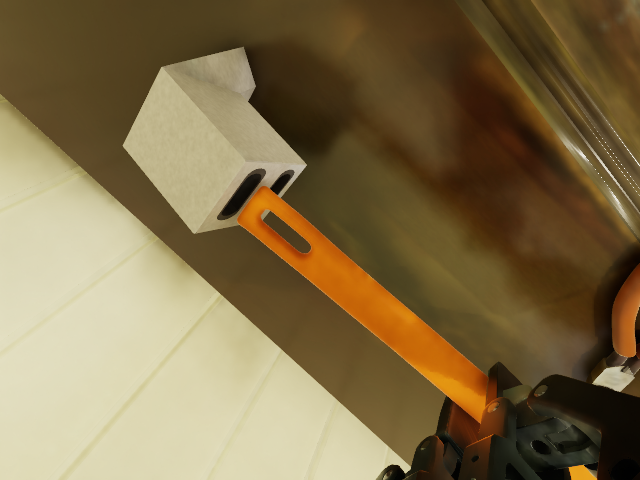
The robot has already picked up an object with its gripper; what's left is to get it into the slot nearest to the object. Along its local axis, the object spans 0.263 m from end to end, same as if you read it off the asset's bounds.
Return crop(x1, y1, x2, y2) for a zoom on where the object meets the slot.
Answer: crop(180, 130, 380, 330)
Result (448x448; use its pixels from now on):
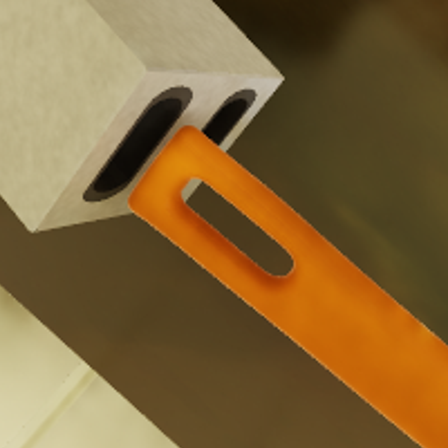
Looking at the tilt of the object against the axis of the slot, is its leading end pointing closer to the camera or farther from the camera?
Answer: Closer
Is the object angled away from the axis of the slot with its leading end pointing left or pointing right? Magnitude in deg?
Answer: Left, 9°
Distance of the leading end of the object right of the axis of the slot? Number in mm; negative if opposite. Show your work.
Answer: Leading end at (153, 161), slot at (138, 146)
Gap along the axis ≈ 4.3 mm
Pushed straight in, it lands at (139, 145)
Its miss has a component of 1.6 px right
Scale that way ≈ 5.32 px/mm
Offset = 1.6 / 5.32 = 0.3 mm
Final answer: 0.3
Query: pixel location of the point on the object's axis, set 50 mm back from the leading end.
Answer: (354, 331)
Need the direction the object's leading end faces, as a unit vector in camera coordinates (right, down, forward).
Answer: [-0.76, -0.65, -0.09]
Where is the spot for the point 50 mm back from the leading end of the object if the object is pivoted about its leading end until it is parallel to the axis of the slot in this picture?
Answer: (329, 364)
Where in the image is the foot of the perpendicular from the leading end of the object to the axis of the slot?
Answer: (152, 162)
